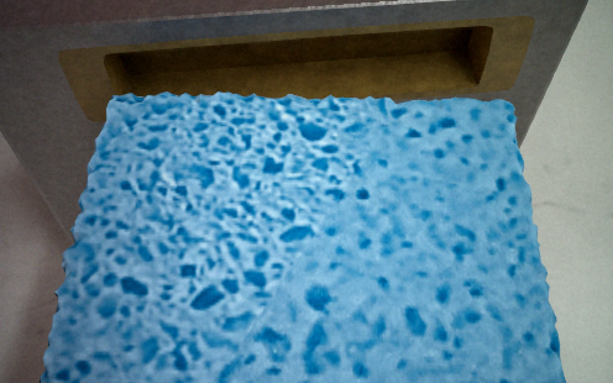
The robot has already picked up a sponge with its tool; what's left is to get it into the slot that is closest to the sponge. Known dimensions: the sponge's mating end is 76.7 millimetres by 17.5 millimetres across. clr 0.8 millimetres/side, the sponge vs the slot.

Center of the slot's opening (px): (302,71)
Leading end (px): (311,117)
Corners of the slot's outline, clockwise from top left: (99,52), (498,24), (477,87), (122,114)
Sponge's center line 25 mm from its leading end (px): (309,227)
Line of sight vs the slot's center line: 48 degrees
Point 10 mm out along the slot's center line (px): (307,109)
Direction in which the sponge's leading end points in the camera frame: [0.02, -0.83, 0.55]
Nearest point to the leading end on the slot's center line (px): (309,118)
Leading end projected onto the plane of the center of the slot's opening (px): (305,70)
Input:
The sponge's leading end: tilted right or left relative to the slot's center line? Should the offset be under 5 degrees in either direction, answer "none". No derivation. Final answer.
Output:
Right
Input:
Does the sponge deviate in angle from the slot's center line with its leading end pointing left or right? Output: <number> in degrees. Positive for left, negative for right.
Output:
-7
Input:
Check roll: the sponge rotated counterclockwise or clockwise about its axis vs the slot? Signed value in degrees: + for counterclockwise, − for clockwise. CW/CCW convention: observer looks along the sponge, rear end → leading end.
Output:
0
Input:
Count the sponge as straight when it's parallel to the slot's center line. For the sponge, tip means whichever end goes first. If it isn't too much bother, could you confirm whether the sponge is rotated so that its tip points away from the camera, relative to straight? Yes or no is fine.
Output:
Yes
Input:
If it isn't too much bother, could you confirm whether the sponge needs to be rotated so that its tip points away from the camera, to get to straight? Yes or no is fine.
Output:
No
